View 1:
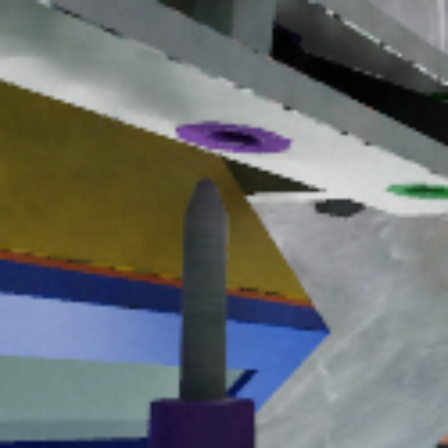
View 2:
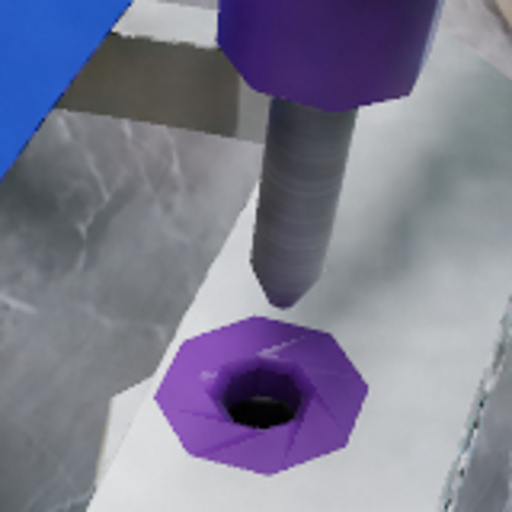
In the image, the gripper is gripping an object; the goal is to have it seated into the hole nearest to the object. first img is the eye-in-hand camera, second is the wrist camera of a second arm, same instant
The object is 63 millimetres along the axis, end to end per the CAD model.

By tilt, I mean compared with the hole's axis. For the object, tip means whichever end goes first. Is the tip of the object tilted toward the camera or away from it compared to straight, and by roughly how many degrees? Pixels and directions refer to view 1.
Away from the camera, 2.0°
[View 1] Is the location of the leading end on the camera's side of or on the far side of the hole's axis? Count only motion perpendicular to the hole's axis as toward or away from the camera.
Camera's side
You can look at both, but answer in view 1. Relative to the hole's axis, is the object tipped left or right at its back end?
Right
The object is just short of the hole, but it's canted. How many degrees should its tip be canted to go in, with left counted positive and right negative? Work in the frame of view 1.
-6.6°
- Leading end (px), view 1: (206, 180)
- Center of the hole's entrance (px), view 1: (233, 139)
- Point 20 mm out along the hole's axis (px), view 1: (216, 277)
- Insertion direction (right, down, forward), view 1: [0.11, -0.93, 0.35]
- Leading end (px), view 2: (281, 299)
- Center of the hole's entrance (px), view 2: (261, 391)
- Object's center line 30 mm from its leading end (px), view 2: (327, 27)
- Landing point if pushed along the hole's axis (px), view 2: (280, 355)
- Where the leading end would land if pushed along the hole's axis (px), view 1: (212, 131)
